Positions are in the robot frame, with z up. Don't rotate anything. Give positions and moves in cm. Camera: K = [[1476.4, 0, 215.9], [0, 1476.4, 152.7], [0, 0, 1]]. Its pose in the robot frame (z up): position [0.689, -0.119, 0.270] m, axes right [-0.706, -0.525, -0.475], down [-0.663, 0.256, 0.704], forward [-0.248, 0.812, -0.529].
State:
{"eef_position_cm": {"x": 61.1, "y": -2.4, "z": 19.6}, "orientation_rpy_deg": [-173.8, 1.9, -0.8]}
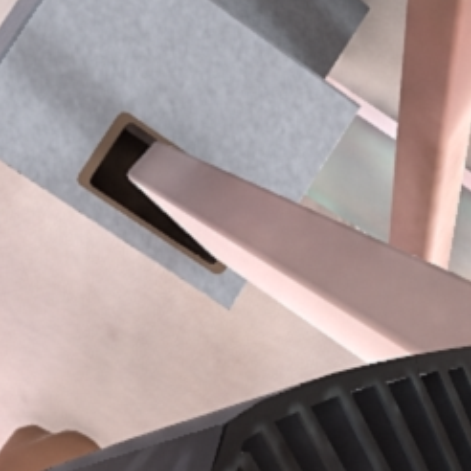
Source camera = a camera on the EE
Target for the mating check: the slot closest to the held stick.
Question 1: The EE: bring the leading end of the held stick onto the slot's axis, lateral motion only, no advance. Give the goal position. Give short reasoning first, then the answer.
Now at {"x": 61.1, "y": -2.4, "z": 19.6}
Move by {"x": 0.3, "y": 0.1, "z": 0.1}
x: 61.1 + 0.3 = 61.4
y: -2.4 + 0.1 = -2.3
z: 19.6 + 0.1 = 19.7
Final answer: {"x": 61.4, "y": -2.3, "z": 19.7}
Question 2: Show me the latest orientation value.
[-173.8, 1.9, -0.8]
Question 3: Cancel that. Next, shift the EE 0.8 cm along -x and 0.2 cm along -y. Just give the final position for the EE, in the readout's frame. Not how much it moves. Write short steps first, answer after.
Now at {"x": 61.1, "y": -2.4, "z": 19.6}
Move by {"x": -0.8, "y": -0.2, "z": 0.0}
x: 61.1 - 0.8 = 60.3
y: -2.4 - 0.2 = -2.6
z: 19.6 + 0.0 = 19.6
Final answer: {"x": 60.3, "y": -2.6, "z": 19.6}
